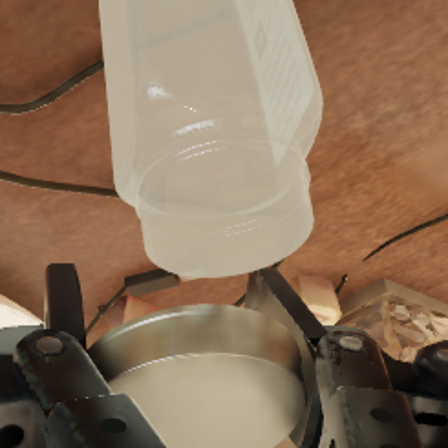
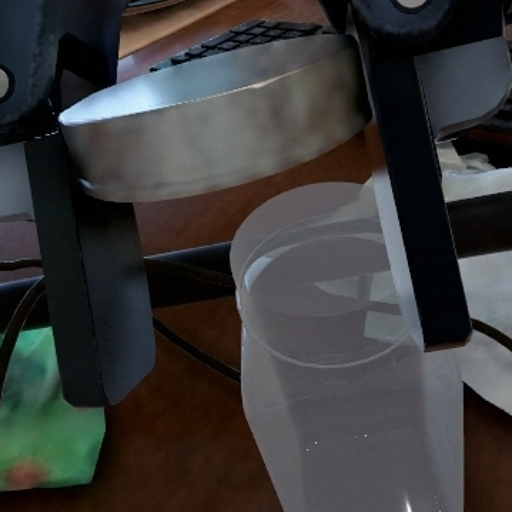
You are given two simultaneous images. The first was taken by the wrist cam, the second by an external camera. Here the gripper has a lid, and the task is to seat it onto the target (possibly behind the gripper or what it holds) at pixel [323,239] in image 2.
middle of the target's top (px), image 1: (230, 238)
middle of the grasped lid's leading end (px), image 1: (187, 377)
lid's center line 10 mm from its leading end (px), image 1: (193, 420)
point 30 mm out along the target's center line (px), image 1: (253, 373)
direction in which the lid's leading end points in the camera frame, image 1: [-0.01, -0.70, 0.71]
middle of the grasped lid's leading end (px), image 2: (228, 138)
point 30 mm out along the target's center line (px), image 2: (300, 99)
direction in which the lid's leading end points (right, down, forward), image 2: [0.23, 0.92, 0.32]
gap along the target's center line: 28.3 mm
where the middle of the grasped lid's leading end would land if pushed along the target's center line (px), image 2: (262, 268)
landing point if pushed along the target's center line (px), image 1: (171, 251)
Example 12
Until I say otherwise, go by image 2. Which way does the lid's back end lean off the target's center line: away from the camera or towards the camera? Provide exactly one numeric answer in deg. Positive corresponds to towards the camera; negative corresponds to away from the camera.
-15
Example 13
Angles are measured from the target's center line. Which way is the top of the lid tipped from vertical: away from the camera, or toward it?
away
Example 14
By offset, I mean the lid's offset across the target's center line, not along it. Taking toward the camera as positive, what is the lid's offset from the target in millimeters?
4.4 mm
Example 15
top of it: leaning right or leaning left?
left
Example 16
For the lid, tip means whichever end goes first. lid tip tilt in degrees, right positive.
2
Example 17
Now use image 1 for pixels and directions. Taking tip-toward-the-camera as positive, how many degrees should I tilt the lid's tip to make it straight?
15 degrees
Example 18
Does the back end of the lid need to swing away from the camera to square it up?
Yes
